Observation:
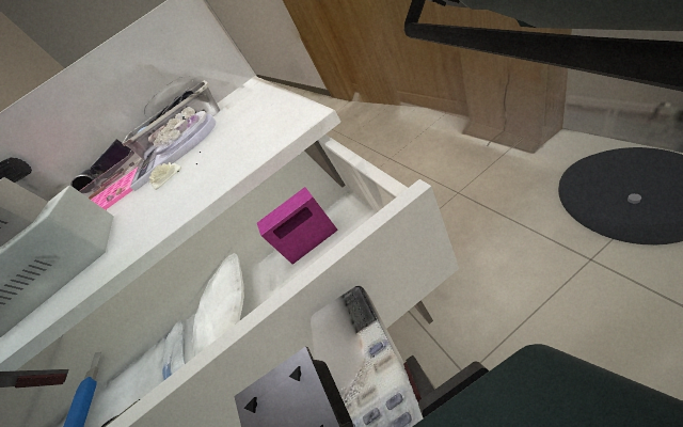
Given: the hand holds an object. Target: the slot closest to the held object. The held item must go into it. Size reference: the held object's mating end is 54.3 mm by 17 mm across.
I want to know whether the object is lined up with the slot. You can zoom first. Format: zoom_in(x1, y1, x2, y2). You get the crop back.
zoom_in(190, 117, 500, 427)
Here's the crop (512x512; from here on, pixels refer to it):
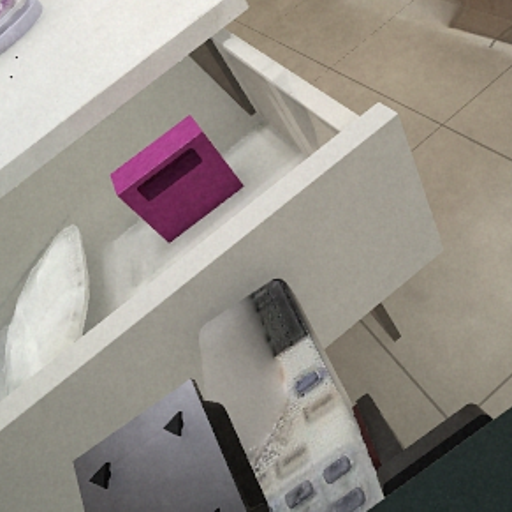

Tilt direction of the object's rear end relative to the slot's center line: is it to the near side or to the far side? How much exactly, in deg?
Near side, 18°

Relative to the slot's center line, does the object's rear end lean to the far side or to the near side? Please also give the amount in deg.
Near side, 18°

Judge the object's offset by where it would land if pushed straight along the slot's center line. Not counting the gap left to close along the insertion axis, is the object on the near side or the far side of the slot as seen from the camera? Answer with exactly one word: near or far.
near

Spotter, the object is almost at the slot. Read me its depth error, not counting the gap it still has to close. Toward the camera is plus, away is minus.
+9.4 mm
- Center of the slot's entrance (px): [170, 174]
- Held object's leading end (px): [245, 310]
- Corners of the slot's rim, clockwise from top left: [135, 188], [191, 146], [203, 161], [149, 202]
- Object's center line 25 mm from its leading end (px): [255, 341]
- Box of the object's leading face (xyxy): [200, 275, 289, 344]
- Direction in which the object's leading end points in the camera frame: [-0.20, -0.29, 0.94]
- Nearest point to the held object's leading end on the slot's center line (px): [246, 321]
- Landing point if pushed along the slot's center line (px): [168, 164]
